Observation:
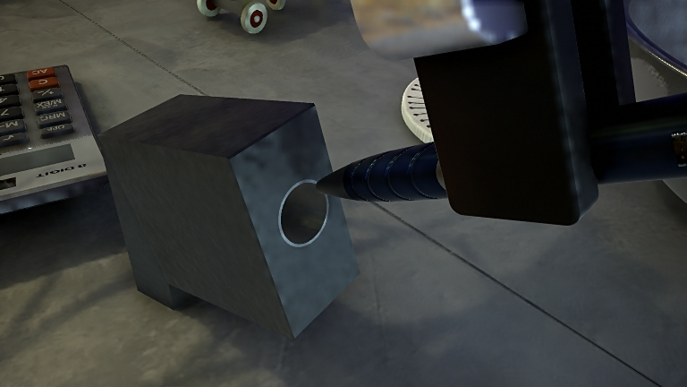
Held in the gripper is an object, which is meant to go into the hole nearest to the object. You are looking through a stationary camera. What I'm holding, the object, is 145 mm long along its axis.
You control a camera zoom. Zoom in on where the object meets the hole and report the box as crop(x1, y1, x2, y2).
crop(220, 70, 470, 320)
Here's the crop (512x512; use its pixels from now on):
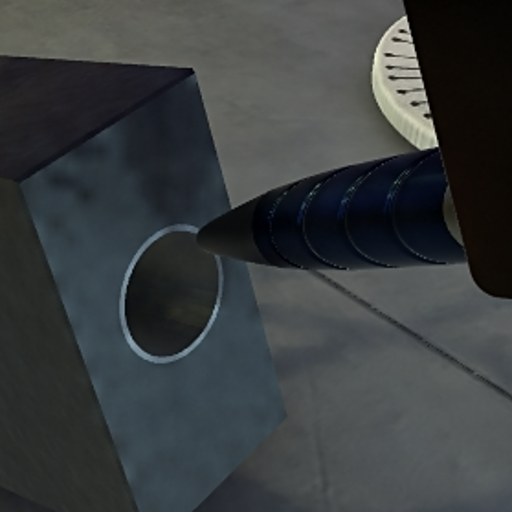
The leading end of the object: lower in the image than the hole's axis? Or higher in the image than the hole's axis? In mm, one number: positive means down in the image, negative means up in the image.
-7.3
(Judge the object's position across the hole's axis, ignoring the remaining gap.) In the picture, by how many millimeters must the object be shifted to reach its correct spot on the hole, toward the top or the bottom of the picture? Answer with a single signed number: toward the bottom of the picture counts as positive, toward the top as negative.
+7.3 mm
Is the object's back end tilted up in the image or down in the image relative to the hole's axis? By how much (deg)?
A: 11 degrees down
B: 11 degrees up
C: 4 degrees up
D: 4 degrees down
B
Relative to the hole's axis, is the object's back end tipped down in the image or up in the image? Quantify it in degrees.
Up, 11 degrees
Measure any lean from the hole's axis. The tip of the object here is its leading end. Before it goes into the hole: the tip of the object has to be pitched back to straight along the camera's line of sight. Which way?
Toward the lens
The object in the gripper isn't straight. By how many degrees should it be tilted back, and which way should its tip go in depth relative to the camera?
14°, tip toward the camera
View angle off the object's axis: 37 degrees
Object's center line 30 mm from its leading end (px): x=389, y=212
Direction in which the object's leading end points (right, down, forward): [-0.62, 0.07, 0.78]
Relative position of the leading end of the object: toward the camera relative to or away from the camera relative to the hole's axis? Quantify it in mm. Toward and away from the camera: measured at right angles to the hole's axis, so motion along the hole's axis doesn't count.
Toward, 5.3 mm
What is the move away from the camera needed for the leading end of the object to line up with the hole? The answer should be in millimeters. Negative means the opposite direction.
+5.3
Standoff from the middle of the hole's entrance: 8.1 mm
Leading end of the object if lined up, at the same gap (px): x=221, y=305
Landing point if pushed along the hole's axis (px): x=157, y=229
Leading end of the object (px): x=206, y=239
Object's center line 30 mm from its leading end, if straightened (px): x=425, y=281
